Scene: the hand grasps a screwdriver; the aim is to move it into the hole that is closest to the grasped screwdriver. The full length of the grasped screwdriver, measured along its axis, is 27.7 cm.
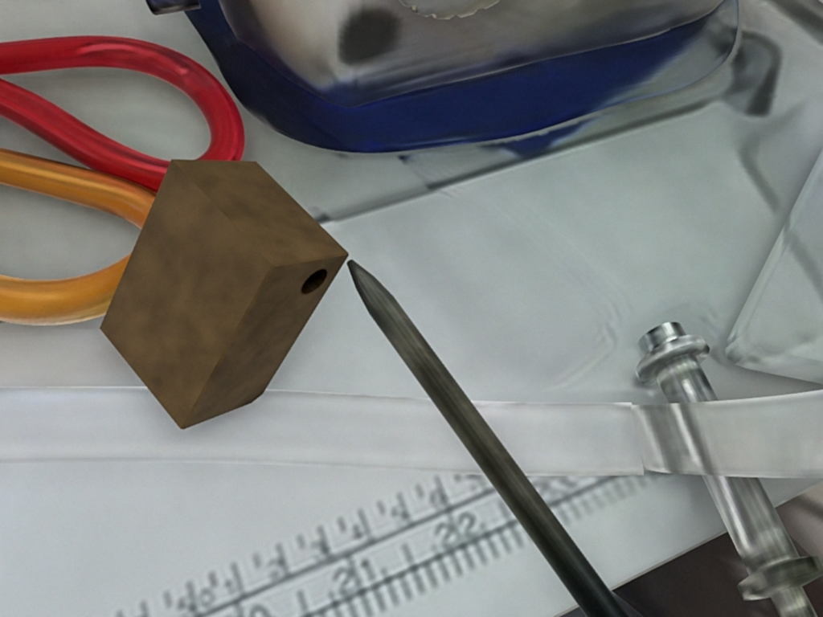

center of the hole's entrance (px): (314, 281)
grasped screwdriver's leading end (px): (349, 260)
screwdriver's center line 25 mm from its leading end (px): (414, 354)
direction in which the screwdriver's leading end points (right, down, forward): [-0.57, -0.79, 0.23]
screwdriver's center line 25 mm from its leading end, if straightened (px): (428, 340)
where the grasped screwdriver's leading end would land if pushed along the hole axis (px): (343, 254)

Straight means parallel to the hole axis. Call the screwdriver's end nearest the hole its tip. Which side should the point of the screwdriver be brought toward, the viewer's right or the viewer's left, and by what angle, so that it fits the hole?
The viewer's left, 9°

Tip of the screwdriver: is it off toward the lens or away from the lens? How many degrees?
Toward the lens, 4°

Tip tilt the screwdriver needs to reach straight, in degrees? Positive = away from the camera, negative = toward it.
+4°

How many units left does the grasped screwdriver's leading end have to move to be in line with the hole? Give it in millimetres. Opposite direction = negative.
8

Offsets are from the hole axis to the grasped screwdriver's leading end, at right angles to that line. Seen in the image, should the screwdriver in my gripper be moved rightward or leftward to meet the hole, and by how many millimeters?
Leftward, 8 mm
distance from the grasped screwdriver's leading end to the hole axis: 8 mm
